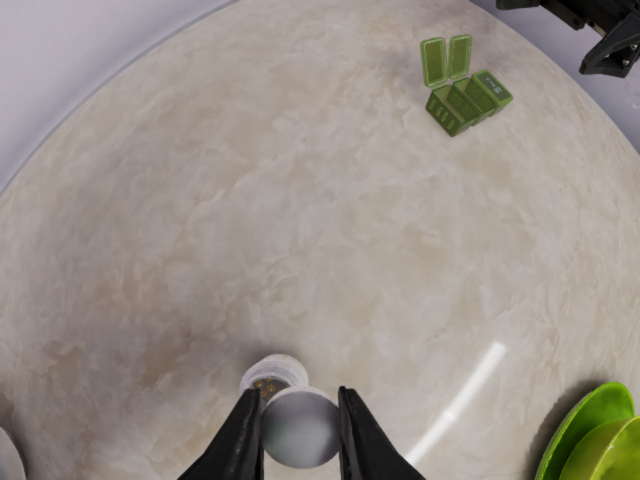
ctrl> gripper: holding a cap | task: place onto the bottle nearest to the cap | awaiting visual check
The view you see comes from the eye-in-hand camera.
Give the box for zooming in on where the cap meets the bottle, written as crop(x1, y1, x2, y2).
crop(220, 300, 400, 480)
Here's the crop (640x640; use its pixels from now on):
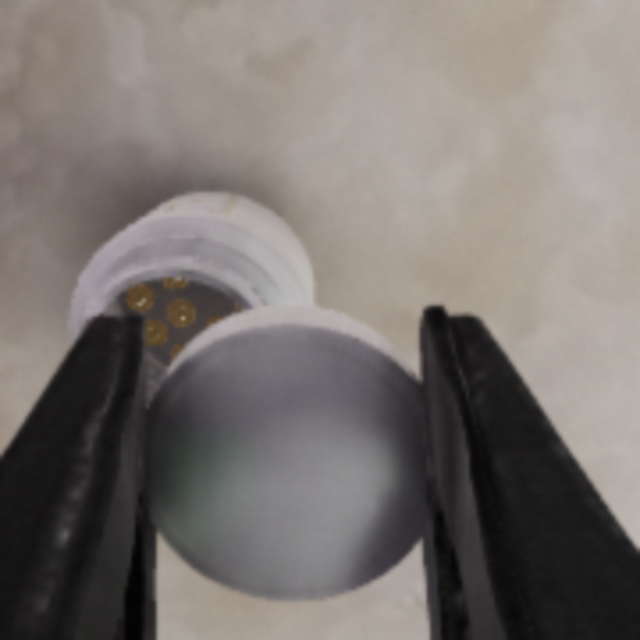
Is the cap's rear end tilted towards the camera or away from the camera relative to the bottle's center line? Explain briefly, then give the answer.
If it were straight, the cap would be seen about 18° from end-on
It's seen about 15° from end-on
Its rear end leans 18 - 15 = 3° towards the camera, so its leading end points away from the camera
So: Towards
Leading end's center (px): (291, 435)
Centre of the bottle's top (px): (175, 363)
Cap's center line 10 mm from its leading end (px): (291, 461)
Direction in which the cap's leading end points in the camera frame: [-0.06, 0.34, 0.94]
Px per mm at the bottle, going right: 8.3
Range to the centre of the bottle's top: 13.6 cm
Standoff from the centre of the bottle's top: 20.7 mm
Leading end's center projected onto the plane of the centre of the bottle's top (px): (293, 385)
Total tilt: 3 deg
